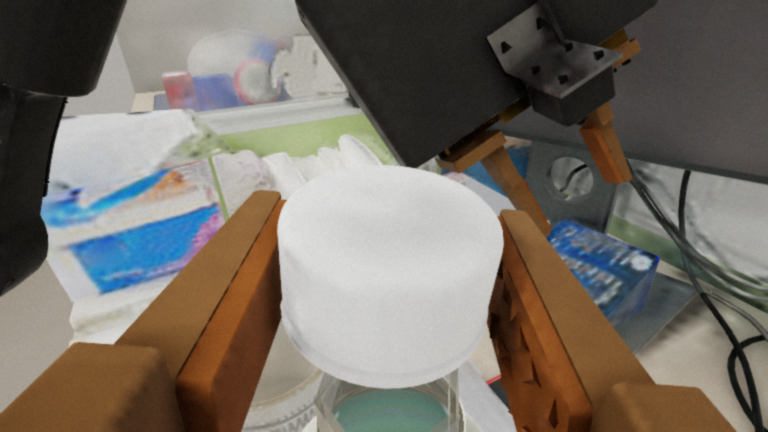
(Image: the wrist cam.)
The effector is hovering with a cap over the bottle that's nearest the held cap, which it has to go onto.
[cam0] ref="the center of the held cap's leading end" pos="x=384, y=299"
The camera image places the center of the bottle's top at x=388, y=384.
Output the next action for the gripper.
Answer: Swing the cap's back end 5° to the left and 5° further from the camera, pivoting on its bottom. Shift the cap 1.6 mm nearer to the camera. Then push it straight on.

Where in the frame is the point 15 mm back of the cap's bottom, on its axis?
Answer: x=391, y=217

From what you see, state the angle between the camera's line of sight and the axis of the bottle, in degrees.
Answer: 38°

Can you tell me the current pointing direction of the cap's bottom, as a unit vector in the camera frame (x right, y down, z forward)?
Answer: [-0.07, 0.83, 0.55]

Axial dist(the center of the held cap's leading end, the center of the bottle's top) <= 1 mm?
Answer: no

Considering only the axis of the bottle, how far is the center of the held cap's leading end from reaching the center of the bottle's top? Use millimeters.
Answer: 17.2 mm

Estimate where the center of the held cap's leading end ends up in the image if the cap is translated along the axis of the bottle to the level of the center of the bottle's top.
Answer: x=387, y=376

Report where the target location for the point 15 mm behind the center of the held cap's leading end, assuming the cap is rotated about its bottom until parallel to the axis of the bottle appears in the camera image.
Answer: x=380, y=212

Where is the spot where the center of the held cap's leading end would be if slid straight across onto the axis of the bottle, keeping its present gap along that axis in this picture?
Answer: x=385, y=306

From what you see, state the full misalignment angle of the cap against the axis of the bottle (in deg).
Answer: 7°
